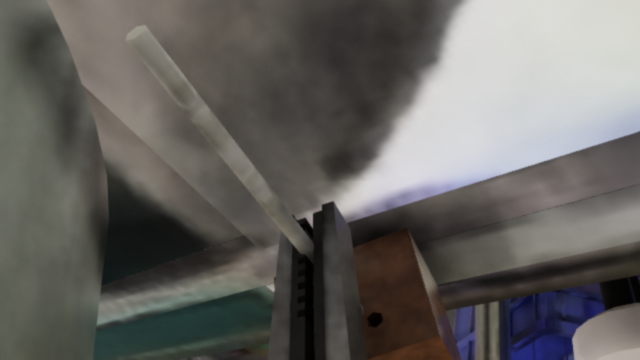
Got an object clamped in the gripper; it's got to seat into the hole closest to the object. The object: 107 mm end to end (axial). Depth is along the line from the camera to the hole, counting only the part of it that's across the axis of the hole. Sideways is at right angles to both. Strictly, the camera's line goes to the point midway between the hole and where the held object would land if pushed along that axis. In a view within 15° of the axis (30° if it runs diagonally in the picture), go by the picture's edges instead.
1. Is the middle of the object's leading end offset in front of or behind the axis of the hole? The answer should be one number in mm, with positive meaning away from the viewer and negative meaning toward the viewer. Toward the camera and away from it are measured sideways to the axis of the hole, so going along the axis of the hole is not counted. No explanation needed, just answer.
5.8

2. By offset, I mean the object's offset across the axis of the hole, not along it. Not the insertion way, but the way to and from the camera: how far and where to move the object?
5.8 mm closer to the camera

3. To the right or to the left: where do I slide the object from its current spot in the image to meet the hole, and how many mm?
To the right, 2.8 mm

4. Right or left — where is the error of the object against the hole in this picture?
Left

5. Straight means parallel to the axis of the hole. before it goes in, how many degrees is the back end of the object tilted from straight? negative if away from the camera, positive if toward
+3°

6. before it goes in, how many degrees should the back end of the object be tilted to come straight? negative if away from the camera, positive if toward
-3°
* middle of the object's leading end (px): [357, 312]
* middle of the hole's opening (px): [374, 319]
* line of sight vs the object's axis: 35°

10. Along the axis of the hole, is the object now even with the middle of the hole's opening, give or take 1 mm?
yes
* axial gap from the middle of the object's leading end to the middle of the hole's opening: 0.3 mm
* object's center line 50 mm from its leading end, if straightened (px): [283, 210]
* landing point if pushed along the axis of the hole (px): [358, 312]
